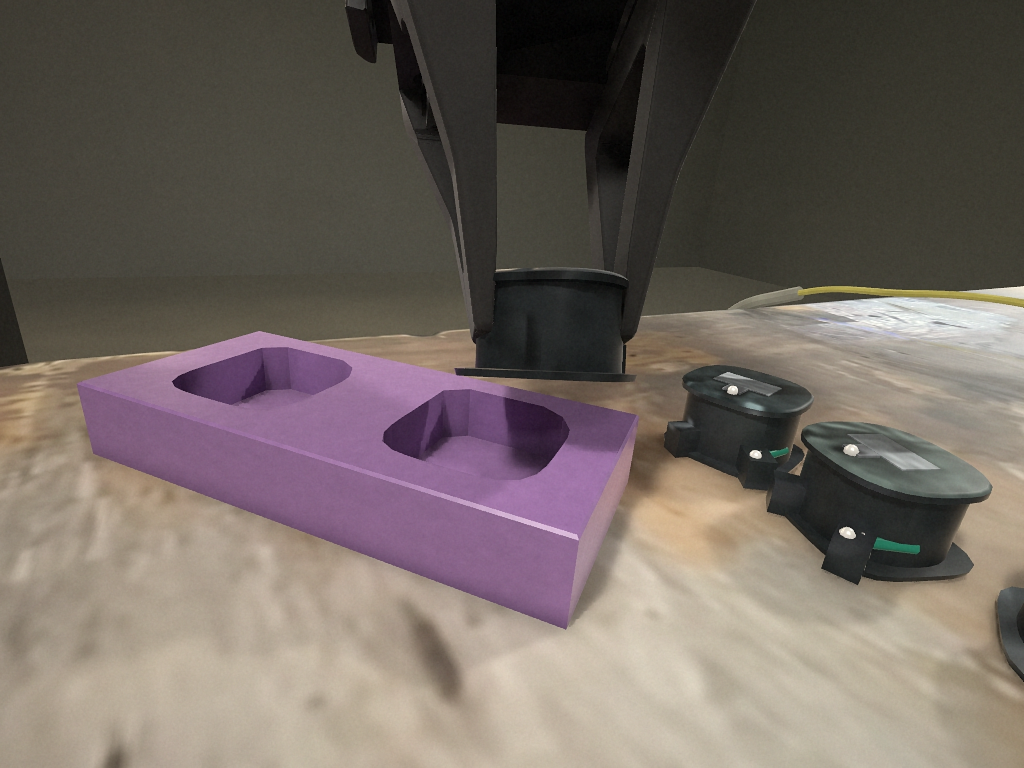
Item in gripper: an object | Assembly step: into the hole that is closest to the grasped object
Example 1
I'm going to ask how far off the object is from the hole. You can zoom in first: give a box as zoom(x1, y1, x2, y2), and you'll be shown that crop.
zoom(180, 30, 770, 620)
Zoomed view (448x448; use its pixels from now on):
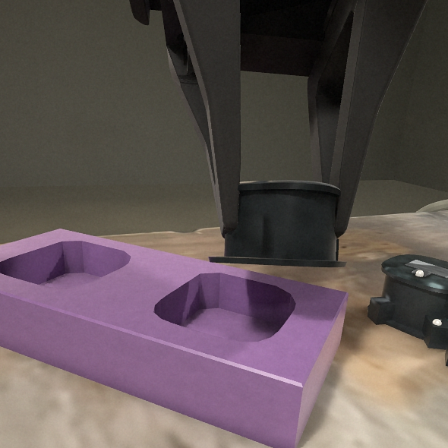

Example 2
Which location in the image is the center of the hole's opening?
[230, 302]

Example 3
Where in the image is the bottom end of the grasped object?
[281, 264]

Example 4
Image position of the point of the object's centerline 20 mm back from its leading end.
[283, 195]

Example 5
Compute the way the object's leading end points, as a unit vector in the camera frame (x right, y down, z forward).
[-0.04, 1.00, 0.03]

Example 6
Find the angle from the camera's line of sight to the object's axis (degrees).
89 deg

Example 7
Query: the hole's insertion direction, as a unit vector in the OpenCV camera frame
[-0.07, 0.93, 0.36]

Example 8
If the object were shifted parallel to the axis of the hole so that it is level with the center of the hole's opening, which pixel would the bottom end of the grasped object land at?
[277, 304]

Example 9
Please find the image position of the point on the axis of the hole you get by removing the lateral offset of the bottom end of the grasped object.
[232, 262]

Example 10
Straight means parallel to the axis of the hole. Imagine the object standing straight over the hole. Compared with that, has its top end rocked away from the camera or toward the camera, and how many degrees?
Away from the camera, 20 degrees.

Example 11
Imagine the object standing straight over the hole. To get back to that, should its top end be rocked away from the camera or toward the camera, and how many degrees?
Toward the camera, 20 degrees.

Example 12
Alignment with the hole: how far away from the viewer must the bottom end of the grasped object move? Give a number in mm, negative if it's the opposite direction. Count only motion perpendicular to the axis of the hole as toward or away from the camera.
-1.3

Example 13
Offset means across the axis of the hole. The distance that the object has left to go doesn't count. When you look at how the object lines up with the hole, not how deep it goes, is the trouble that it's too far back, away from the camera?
Yes

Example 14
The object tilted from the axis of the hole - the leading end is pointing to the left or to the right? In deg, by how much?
right, 3 deg

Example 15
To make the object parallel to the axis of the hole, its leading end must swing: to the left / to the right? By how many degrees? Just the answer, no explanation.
left, 3 deg
